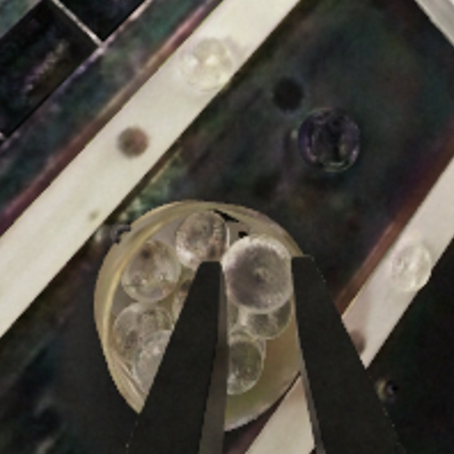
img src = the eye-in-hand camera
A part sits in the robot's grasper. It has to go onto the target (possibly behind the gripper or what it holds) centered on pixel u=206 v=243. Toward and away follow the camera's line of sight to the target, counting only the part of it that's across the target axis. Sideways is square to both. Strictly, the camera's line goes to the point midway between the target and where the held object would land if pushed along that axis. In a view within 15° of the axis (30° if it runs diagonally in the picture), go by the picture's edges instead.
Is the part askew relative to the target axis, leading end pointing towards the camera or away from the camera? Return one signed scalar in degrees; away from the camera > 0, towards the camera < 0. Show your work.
Leading end at [258, 273]
10 mm back along its center line: [258, 279]
If it were straight, that would be at [279, 285]
The difference has a component of 19.1 px towards the camera
At about 4.77 px/mm, that's 19.1 / 4.77 = 4.0 mm
Its tail end leans asin(4.0 / 10) = 24° that way, so its leading end points away from the camera
Answer: 24

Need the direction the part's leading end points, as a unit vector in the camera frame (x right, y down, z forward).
[0.05, 0.17, 0.98]

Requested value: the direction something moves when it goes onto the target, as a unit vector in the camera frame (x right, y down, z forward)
[-0.35, 0.05, 0.93]

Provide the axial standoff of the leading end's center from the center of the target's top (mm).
34.7

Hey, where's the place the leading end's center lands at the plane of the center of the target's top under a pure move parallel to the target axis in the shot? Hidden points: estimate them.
[207, 243]

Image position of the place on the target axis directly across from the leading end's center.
[257, 272]
